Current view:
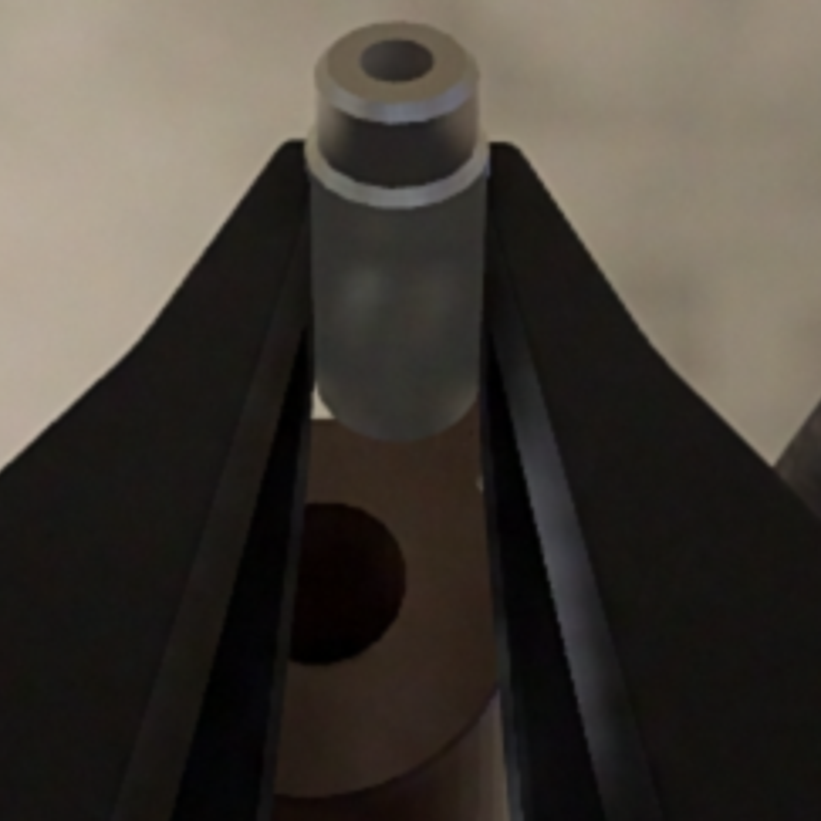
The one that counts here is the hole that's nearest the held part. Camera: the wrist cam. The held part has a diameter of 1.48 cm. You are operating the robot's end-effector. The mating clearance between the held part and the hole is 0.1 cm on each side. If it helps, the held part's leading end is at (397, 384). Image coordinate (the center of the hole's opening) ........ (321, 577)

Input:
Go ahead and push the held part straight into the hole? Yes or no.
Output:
No. Tilt the held part's tail end 2 degrees away from the viewer, pivoting on its leading end. Move the held part 7.6 mm to the left and 4.4 mm away from the viewer. Then slide it straight in.
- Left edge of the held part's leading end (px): (319, 387)
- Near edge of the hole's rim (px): (321, 665)
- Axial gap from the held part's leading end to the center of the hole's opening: 28.8 mm
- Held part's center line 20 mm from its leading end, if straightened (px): (395, 197)
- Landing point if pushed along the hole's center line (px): (400, 616)
